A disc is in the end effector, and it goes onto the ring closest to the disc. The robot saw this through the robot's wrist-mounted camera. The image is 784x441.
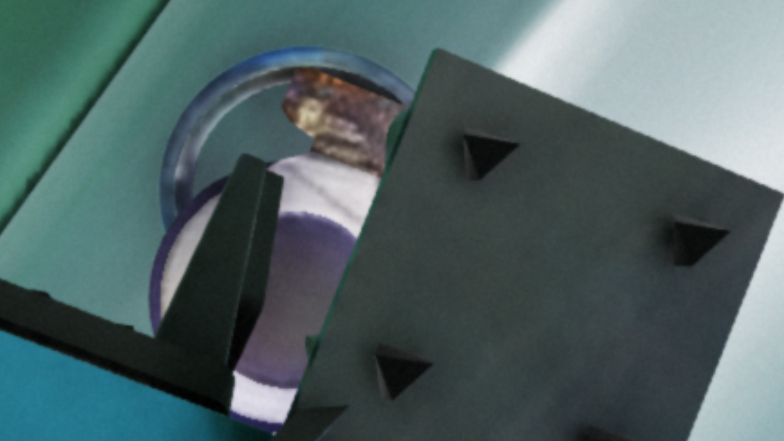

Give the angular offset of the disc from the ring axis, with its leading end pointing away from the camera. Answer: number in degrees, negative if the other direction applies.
7
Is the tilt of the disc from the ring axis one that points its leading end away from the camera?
yes
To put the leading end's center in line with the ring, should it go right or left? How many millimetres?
0.9 mm right
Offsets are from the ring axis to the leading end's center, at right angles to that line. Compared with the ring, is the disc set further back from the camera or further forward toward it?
Further back
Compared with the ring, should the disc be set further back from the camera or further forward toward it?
Further forward
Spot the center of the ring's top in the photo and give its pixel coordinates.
(307, 198)
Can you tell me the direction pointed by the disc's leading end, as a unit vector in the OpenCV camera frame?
[-0.02, -0.22, 0.98]
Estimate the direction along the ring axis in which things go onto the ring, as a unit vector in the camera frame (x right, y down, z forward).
[-0.01, -0.35, 0.94]
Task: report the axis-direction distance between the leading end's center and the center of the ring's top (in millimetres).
15.8
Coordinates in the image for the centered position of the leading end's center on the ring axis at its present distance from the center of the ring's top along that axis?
(310, 231)
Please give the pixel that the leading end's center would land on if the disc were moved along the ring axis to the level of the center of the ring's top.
(304, 221)
